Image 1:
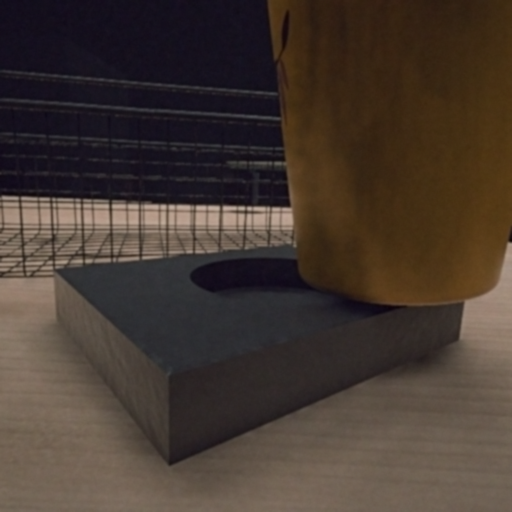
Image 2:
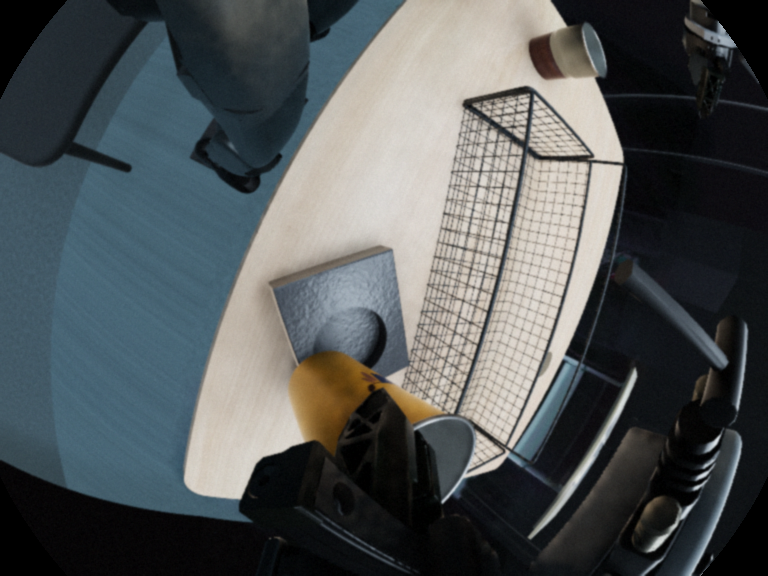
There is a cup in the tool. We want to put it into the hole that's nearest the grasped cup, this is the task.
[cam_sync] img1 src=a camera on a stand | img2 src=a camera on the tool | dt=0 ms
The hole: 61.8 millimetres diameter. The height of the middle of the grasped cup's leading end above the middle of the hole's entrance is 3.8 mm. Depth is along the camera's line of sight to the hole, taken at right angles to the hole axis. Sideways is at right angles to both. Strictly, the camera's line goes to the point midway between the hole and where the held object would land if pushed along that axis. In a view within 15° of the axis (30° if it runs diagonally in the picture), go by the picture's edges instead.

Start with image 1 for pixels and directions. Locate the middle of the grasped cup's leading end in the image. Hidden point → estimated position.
[391, 277]
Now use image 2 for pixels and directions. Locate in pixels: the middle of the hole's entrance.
[351, 345]
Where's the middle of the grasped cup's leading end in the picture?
[324, 385]
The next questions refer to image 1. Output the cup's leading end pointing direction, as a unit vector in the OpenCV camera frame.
[0.04, 0.98, 0.21]
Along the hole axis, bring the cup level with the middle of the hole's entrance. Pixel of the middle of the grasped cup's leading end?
[390, 289]
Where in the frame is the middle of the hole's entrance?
[279, 276]
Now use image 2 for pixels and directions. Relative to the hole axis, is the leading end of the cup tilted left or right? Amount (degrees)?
Left, 3°
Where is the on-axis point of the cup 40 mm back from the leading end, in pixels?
[347, 413]
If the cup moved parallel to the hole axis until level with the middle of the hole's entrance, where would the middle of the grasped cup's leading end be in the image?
[322, 382]
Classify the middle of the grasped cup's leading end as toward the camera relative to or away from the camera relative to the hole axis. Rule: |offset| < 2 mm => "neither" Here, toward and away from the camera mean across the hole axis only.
Away
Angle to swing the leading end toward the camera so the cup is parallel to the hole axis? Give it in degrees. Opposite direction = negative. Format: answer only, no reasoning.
3
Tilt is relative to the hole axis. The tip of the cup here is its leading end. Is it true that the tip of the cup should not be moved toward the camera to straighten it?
No
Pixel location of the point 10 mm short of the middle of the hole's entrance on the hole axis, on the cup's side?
[357, 351]
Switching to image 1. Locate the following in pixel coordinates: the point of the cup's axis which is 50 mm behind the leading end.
[397, 113]
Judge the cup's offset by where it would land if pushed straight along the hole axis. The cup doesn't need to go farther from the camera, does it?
Yes, it does.
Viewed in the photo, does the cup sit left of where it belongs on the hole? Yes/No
No
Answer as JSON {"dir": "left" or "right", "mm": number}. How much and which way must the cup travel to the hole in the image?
{"dir": "left", "mm": 36.7}
